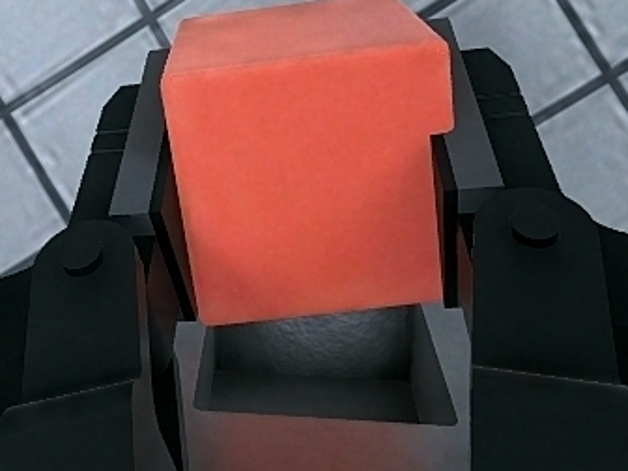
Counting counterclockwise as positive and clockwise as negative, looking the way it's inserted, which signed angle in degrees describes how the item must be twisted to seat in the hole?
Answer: -3°
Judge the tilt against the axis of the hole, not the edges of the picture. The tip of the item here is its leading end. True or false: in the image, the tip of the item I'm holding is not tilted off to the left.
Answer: True
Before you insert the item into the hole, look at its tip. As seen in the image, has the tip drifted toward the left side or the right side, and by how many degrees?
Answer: The right side, 8 degrees
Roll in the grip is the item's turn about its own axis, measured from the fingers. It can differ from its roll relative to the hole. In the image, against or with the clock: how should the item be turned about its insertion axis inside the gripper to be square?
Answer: with the clock
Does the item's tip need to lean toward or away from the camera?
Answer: It needs to lean toward the camera.
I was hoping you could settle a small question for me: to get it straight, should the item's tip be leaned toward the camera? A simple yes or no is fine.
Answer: Yes
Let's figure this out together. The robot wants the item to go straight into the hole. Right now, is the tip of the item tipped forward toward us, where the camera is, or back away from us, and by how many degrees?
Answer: Back away from us, 3 degrees.
